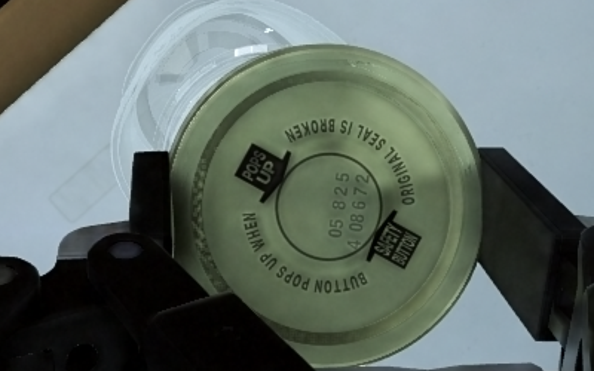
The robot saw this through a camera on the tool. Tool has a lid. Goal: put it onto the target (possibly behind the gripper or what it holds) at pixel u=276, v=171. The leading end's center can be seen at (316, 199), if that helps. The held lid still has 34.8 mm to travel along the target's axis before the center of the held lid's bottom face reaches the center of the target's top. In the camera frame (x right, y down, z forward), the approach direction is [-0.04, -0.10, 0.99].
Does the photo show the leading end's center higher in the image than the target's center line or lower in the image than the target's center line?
higher
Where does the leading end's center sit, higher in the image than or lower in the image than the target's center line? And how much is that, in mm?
1.8 mm higher
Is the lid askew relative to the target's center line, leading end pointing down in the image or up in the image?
down
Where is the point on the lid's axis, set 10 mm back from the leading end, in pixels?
(327, 207)
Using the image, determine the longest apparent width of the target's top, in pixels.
228
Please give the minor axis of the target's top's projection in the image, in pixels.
220
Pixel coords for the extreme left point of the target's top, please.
(161, 172)
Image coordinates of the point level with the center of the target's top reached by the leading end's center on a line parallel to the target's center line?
(288, 164)
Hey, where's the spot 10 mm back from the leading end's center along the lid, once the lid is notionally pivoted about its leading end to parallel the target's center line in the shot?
(326, 212)
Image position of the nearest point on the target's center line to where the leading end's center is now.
(302, 207)
